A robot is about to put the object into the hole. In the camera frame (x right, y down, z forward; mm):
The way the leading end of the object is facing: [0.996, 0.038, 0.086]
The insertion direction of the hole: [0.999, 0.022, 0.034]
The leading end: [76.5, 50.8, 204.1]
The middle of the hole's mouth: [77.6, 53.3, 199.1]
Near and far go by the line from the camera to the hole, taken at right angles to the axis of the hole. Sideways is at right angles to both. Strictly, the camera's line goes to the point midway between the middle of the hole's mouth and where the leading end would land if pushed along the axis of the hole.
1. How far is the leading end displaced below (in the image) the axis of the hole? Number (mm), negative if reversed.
-3.7
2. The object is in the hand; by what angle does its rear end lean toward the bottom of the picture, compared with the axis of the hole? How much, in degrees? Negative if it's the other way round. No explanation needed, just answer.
-0.2
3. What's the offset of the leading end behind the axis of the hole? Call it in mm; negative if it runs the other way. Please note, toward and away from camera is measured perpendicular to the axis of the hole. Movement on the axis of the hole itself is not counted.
4.3
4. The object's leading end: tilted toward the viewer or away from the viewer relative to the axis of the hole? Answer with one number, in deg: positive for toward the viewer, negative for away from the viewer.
-3.1
